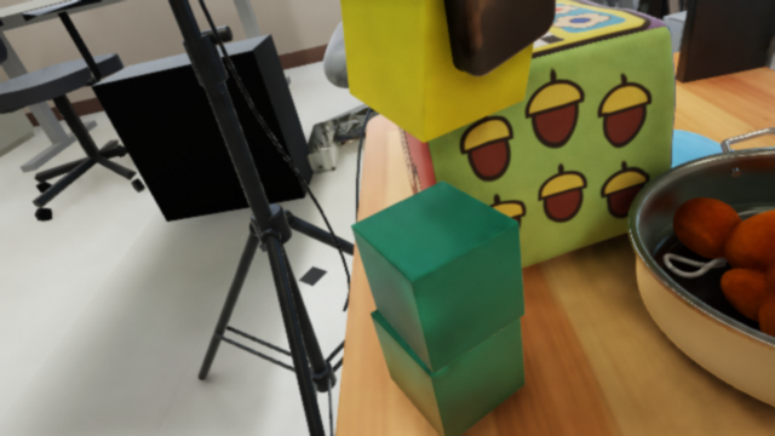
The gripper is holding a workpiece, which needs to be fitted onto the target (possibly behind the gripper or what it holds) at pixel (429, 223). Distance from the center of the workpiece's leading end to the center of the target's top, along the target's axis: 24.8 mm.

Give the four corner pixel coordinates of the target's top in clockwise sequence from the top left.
(349, 224), (442, 179), (520, 221), (411, 282)
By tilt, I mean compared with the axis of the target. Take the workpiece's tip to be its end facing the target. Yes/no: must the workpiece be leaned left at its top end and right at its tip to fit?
yes
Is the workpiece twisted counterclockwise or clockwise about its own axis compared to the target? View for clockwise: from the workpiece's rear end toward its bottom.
counterclockwise
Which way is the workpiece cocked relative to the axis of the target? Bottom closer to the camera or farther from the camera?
farther
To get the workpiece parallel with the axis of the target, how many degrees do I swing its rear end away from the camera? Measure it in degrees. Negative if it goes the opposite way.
8
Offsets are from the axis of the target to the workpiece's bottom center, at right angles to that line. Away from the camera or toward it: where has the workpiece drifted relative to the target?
Away from it
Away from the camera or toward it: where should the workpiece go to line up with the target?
Toward it
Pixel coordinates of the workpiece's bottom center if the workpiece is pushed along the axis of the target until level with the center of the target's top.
(448, 187)
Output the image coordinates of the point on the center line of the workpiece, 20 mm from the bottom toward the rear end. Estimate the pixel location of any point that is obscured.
(437, 6)
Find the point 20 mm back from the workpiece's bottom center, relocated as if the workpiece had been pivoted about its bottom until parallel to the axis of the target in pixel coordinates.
(420, 5)
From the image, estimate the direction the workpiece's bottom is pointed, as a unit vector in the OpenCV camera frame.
[0.04, 0.75, 0.66]
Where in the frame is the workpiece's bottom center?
(434, 96)
